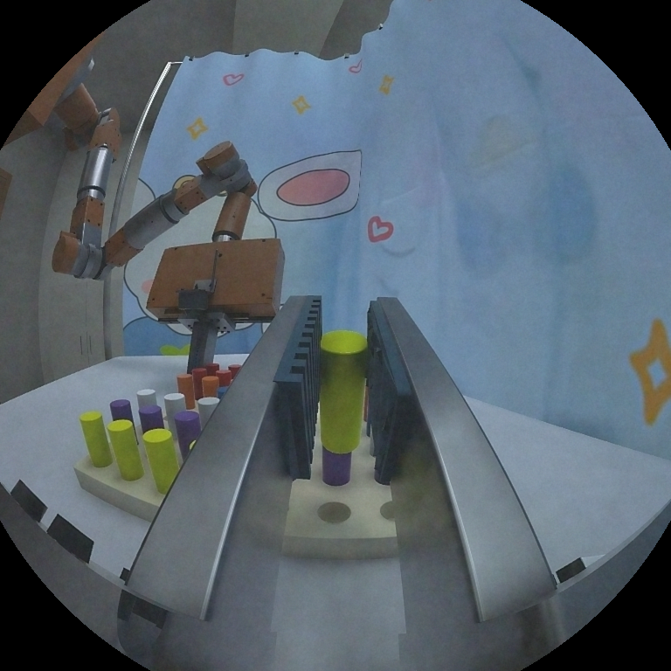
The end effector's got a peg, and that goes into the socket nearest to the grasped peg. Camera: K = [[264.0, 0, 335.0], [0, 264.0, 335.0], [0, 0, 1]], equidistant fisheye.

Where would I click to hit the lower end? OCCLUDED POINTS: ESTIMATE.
(340,439)

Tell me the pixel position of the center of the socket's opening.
(334,511)

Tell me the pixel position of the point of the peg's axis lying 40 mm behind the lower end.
(343,341)

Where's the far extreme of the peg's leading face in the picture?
(340,425)

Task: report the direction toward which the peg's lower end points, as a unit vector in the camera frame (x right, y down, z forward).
[-0.01, 0.90, 0.44]

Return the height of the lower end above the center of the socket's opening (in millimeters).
36.6 mm

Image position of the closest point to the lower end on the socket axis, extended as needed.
(335,439)

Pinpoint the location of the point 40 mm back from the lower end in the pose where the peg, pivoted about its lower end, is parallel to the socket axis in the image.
(343,328)

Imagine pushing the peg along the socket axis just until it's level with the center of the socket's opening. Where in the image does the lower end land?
(338,511)

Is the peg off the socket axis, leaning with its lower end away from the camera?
Yes

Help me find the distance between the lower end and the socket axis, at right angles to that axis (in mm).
1.8 mm
